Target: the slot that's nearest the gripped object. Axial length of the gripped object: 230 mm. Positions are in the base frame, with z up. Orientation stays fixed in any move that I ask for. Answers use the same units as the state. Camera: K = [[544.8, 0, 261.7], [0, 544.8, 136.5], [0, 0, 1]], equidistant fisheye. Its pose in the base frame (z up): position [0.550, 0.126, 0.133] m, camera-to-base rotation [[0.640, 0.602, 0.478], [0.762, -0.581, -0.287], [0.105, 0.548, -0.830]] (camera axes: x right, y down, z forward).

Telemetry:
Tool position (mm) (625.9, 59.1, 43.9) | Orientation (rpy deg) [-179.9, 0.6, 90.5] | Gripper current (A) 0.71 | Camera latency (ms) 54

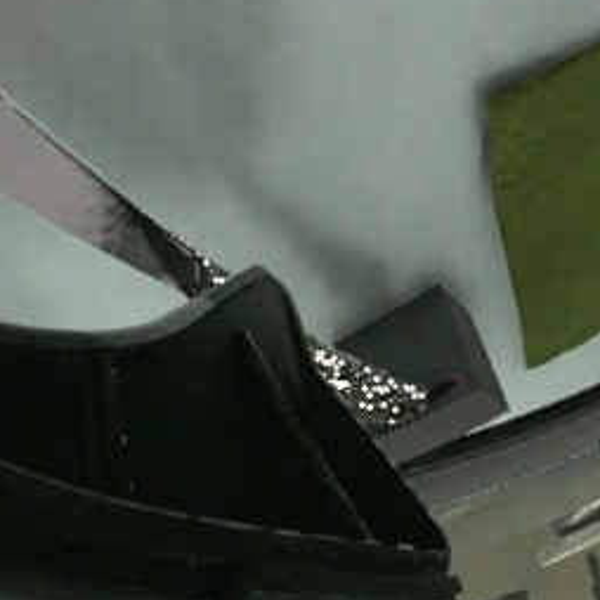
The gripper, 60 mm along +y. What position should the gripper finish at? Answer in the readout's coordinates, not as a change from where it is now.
(625.9, 119.1, 43.9)
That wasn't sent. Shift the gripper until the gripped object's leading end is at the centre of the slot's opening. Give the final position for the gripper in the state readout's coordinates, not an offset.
(626.7, 65.1, 39.4)
